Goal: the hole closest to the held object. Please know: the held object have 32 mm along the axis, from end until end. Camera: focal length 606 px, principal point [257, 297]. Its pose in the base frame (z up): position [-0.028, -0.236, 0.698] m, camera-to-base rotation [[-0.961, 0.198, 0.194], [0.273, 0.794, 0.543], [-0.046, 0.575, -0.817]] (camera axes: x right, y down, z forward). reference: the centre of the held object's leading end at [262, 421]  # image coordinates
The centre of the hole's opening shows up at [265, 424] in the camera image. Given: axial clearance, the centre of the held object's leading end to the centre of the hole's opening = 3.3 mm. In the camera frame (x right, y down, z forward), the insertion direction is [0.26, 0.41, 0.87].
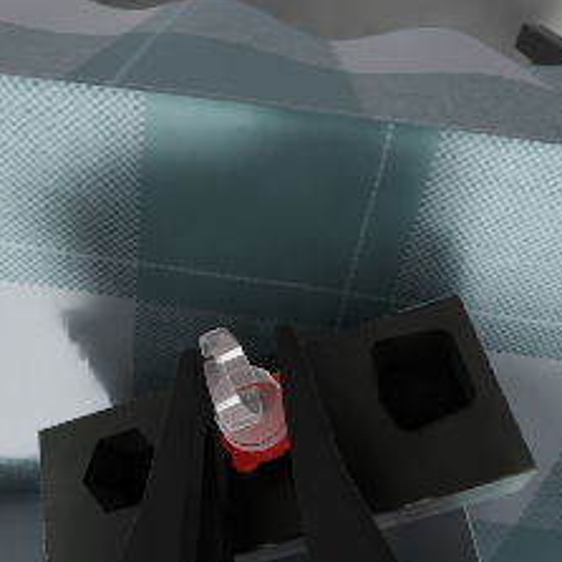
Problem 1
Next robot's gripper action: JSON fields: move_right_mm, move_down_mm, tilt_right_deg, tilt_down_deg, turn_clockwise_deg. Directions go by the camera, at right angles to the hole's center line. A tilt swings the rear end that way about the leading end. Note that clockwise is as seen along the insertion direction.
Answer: {"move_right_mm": -0.3, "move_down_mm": 0.0, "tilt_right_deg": 3, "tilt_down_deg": 10, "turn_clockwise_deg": 0}
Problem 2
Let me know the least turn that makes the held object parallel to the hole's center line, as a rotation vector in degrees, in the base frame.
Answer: [-10, -1, -2]
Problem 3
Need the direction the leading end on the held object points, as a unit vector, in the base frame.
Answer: [-0.04, 0.94, -0.33]
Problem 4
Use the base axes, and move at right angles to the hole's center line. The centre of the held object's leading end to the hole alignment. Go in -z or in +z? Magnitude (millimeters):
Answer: 0.0 mm
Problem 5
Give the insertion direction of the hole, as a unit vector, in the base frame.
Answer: [0.00, 0.87, -0.49]
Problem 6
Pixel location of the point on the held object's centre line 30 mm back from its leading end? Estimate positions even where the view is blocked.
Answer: [215, 359]
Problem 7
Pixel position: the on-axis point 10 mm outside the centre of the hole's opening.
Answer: [253, 414]
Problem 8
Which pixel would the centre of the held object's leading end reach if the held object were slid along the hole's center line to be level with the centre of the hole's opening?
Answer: [266, 424]
